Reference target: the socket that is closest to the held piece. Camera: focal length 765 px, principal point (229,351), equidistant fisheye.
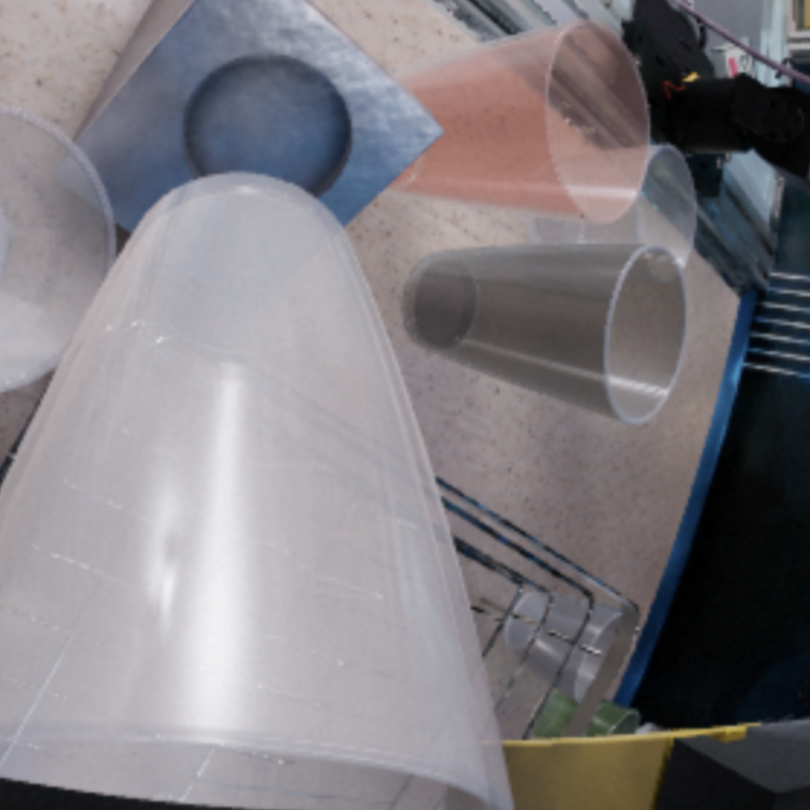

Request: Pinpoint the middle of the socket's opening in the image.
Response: (266,136)
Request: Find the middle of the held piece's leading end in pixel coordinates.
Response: (240,273)
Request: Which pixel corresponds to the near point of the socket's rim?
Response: (267,53)
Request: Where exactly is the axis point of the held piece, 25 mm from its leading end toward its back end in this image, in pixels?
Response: (236,331)
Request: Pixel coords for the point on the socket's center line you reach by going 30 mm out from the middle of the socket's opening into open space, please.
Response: (266,165)
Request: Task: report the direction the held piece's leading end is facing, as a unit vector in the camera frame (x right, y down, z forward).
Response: [0.05, -0.62, 0.78]
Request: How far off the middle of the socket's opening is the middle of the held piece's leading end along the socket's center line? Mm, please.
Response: Hard to tell at this size: about 69 to 99 mm. A closer look would help.
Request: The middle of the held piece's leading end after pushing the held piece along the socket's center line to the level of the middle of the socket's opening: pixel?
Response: (246,149)
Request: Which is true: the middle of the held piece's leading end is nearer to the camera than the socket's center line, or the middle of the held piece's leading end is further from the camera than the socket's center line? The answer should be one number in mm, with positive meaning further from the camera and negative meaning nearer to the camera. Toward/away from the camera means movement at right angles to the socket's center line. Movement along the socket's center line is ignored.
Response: 5.1
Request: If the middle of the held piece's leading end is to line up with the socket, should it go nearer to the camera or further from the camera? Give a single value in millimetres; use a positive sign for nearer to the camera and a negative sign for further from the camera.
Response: 5.1
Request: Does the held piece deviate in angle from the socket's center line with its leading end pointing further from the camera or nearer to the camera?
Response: nearer
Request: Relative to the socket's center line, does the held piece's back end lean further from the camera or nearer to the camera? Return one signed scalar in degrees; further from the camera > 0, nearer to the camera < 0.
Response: 4
